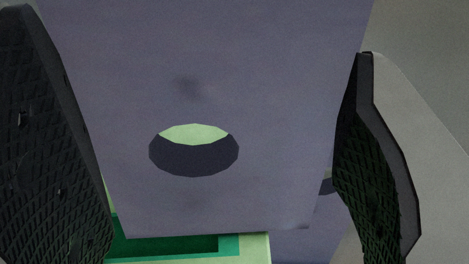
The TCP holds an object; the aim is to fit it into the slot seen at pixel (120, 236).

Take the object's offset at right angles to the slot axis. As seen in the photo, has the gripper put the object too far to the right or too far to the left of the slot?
It has put it too far to the right.

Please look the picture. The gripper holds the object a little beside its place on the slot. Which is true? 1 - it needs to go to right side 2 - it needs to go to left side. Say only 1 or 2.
2

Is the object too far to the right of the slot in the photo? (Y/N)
Y

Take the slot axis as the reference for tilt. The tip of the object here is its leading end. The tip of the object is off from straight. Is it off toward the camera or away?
away
